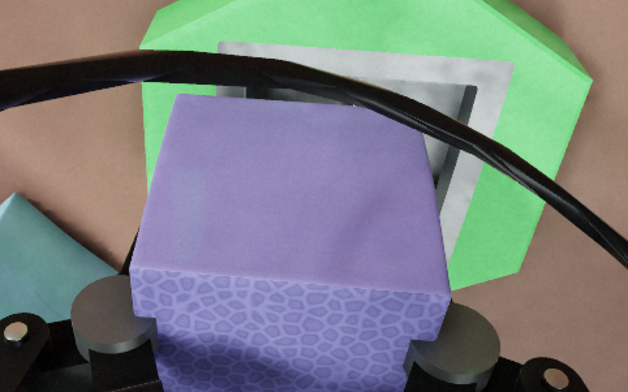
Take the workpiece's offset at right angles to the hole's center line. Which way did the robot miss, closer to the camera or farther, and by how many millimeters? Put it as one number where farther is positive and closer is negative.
-5.1 mm

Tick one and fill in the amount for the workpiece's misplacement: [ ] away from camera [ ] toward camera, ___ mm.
Toward camera, 5.1 mm

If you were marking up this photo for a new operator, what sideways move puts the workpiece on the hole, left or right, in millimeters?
Right, 17.2 mm

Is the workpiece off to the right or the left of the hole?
It's off to the left.

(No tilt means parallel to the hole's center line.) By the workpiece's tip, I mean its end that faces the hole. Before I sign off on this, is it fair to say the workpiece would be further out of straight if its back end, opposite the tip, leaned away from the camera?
Yes

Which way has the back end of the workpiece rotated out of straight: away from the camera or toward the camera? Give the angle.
Away from the camera, 4°
